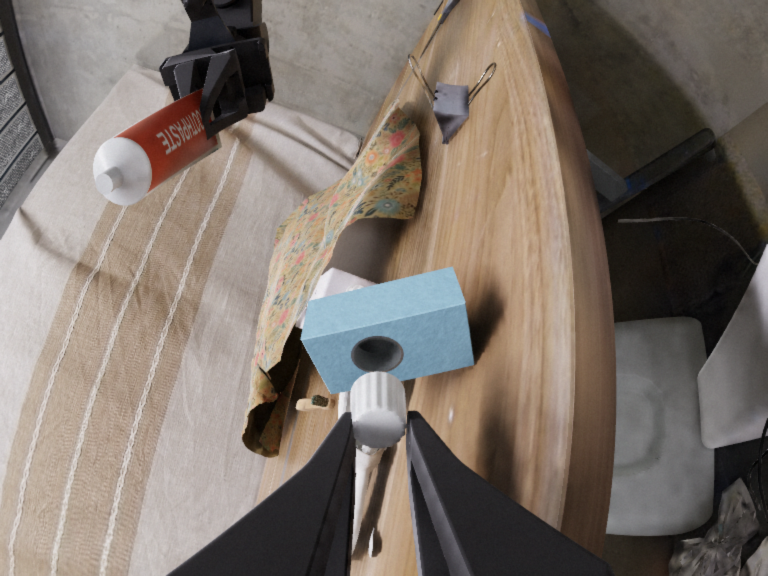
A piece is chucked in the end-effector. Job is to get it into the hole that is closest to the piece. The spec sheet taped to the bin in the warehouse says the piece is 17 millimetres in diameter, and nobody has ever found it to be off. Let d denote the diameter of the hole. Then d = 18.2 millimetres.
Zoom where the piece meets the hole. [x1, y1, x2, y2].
[270, 260, 520, 510]
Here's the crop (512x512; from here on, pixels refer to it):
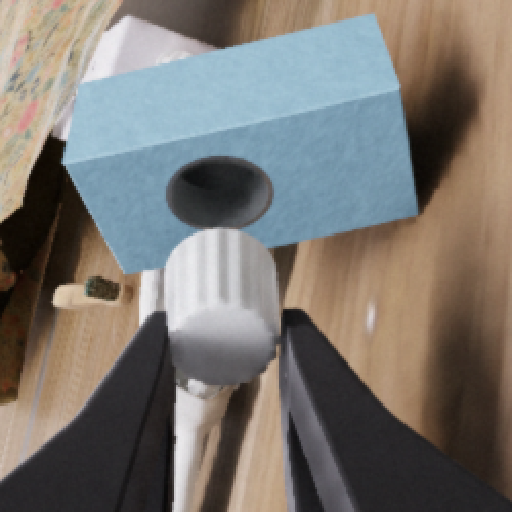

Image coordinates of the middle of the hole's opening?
[219, 195]

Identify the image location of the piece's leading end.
[220, 275]

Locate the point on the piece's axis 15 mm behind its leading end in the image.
[222, 334]

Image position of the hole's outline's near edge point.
[218, 159]

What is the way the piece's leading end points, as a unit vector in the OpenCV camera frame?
[-0.03, -0.29, 0.96]

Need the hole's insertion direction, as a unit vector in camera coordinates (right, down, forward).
[-0.04, -0.56, 0.83]

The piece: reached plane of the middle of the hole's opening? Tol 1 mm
No

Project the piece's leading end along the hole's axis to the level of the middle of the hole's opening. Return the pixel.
[217, 156]

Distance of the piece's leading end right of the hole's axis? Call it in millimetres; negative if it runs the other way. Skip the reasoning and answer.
0

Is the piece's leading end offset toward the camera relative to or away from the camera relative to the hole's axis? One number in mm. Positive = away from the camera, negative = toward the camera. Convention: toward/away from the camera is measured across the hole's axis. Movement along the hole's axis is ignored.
-10

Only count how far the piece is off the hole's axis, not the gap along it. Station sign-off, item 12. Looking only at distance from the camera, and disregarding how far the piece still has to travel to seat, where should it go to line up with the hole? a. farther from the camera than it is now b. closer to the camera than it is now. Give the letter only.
a

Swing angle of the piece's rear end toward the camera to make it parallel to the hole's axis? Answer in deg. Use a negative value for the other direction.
-17

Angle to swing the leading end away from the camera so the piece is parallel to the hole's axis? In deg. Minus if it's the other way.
-17

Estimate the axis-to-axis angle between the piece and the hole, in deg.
17 degrees

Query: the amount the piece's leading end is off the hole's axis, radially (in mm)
10 mm
